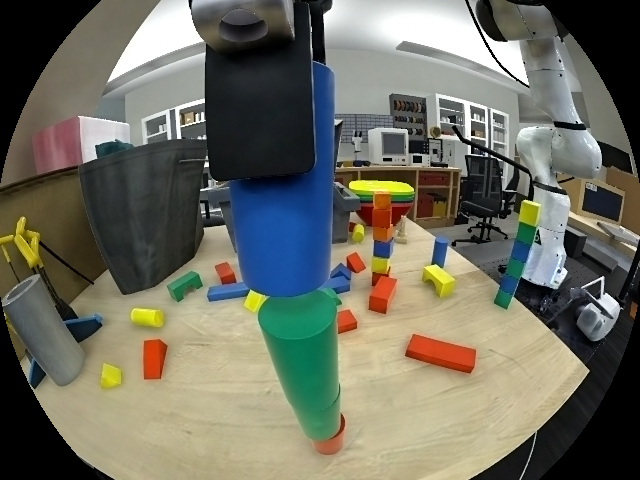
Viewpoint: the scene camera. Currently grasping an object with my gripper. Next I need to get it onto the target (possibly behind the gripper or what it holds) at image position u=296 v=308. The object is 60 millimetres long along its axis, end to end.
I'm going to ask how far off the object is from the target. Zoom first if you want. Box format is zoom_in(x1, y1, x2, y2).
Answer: zoom_in(160, 130, 440, 410)
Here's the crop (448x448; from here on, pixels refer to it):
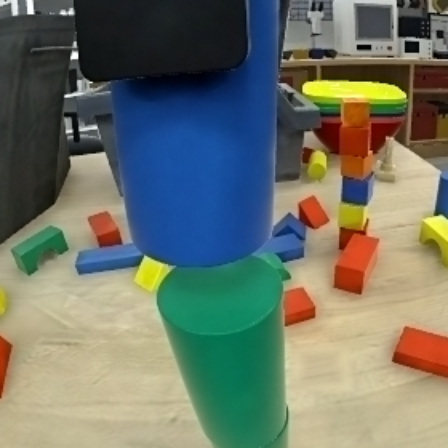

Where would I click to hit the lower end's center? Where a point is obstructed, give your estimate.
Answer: [201, 225]

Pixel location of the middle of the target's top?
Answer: [218, 286]

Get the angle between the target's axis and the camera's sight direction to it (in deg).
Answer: 50.4°

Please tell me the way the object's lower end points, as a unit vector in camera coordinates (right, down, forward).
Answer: [-0.01, 0.92, 0.39]

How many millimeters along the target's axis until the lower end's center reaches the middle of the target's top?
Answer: 16.5 mm

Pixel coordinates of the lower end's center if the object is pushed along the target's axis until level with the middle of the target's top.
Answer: [211, 287]

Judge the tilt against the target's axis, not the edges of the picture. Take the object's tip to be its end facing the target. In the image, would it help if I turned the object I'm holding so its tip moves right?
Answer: Yes

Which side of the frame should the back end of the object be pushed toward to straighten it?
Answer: Left

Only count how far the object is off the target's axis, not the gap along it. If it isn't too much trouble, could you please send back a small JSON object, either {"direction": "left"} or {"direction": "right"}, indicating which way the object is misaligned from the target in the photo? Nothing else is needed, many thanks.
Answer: {"direction": "left"}

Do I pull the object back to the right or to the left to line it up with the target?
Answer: right
